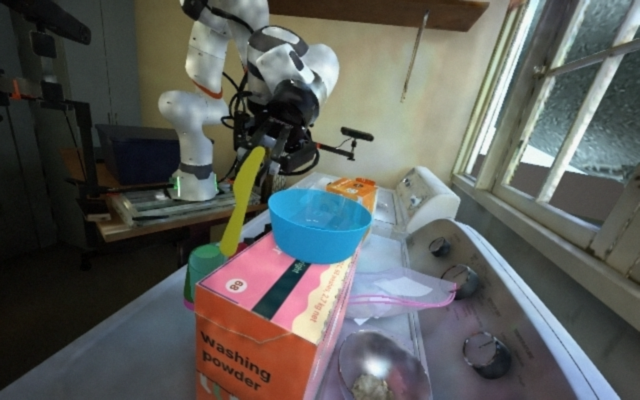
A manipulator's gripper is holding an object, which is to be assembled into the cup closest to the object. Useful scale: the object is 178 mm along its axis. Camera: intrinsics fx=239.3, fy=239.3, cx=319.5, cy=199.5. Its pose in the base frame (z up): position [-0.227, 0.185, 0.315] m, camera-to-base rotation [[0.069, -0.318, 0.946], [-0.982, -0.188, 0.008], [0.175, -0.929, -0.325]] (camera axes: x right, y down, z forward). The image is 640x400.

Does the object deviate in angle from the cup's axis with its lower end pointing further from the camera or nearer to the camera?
further
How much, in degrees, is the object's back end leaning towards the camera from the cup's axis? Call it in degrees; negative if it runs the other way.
8
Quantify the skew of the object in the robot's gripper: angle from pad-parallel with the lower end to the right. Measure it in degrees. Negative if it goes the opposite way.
2
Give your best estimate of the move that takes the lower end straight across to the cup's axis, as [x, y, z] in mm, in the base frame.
[-2.5, 7.2, 0.0]
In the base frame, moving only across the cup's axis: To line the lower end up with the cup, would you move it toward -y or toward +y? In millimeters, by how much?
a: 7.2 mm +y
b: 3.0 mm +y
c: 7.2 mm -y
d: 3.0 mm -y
a
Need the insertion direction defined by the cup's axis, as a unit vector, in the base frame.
[0.00, 0.00, -1.00]
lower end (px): (226, 256)
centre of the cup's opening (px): (221, 257)
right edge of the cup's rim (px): (250, 256)
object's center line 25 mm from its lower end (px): (230, 243)
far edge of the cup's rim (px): (222, 242)
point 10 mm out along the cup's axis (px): (221, 251)
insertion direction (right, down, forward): [-0.18, 0.93, 0.32]
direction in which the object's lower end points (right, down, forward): [-0.36, 0.85, 0.38]
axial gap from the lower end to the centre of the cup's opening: 2.0 mm
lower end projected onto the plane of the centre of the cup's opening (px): (226, 257)
